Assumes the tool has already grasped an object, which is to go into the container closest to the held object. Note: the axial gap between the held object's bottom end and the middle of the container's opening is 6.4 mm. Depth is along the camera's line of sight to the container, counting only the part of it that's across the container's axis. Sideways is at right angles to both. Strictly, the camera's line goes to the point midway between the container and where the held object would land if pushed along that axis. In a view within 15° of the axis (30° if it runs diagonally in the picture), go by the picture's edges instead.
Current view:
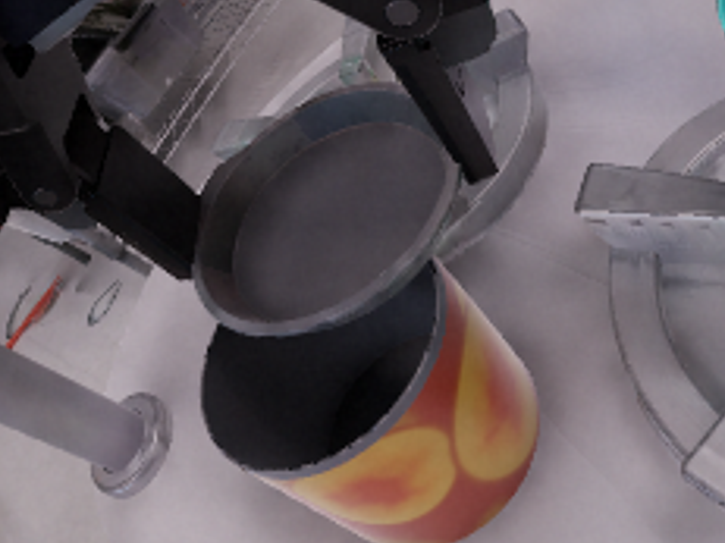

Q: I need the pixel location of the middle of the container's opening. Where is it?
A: (307,335)

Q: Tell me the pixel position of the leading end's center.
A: (335,219)

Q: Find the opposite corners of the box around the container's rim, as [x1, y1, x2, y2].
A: [202, 220, 435, 469]

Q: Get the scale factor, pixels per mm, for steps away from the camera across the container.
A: 3.1

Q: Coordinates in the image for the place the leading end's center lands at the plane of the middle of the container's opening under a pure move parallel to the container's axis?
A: (352,236)

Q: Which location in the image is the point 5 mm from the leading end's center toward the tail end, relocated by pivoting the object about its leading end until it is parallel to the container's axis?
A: (322,206)

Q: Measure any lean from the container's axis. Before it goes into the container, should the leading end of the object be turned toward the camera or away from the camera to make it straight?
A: toward

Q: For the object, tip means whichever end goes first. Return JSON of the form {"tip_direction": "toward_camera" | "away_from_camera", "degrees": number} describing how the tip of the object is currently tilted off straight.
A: {"tip_direction": "away_from_camera", "degrees": 4}

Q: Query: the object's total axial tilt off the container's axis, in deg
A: 4°
